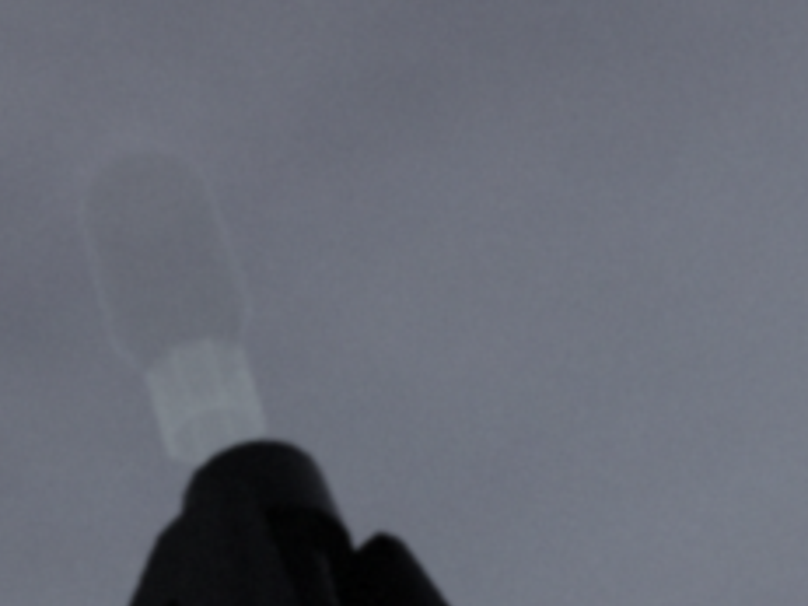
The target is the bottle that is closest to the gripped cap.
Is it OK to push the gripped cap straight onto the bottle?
No. Swing the gripped cap's back end 21.2° to the far side, pivoting on its leading end. Move the gripped cap 2 mm left. Then guide it straight on.
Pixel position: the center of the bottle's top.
(214, 434)
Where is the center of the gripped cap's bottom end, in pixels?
(254, 500)
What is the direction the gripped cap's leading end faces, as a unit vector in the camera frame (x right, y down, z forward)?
[-0.23, -0.57, 0.79]
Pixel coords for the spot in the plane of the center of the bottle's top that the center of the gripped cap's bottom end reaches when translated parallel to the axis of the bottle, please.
(231, 427)
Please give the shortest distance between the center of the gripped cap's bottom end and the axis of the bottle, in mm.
2
